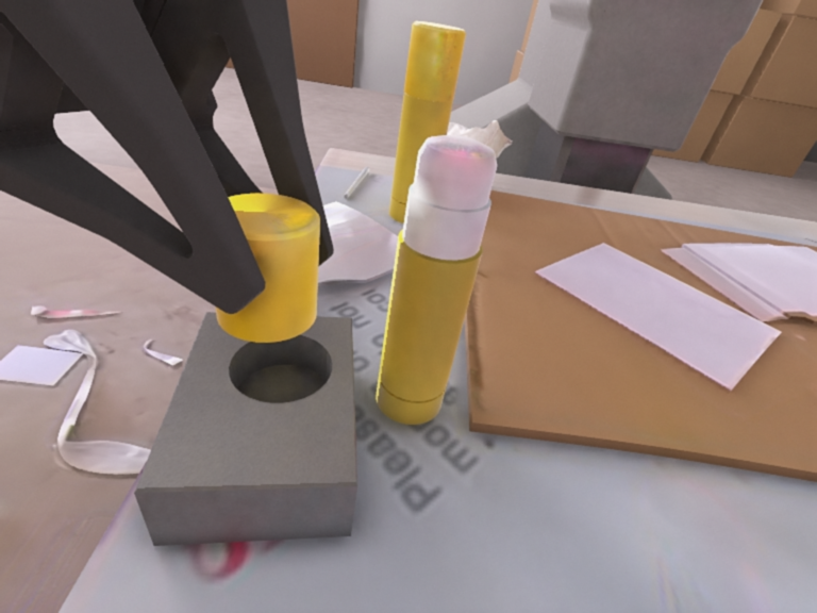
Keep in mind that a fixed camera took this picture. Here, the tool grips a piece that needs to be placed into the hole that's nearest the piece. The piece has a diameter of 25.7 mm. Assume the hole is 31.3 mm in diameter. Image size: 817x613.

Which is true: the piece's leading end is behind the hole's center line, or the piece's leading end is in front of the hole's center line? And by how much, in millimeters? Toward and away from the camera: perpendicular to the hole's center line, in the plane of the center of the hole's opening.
5.4 mm in front

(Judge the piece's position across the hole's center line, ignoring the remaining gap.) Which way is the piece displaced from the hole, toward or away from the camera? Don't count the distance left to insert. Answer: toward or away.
toward

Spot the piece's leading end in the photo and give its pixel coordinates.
(268, 312)

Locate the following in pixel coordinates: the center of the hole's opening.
(282, 365)

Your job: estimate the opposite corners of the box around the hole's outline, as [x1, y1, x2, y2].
[228, 333, 332, 403]

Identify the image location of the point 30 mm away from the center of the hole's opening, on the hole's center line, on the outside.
(280, 286)

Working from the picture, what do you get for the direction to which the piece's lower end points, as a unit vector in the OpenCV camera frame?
[-0.15, 0.82, 0.55]

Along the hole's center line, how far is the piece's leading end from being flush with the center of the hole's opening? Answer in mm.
25.1 mm

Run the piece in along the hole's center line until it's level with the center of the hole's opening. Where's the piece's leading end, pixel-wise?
(271, 378)
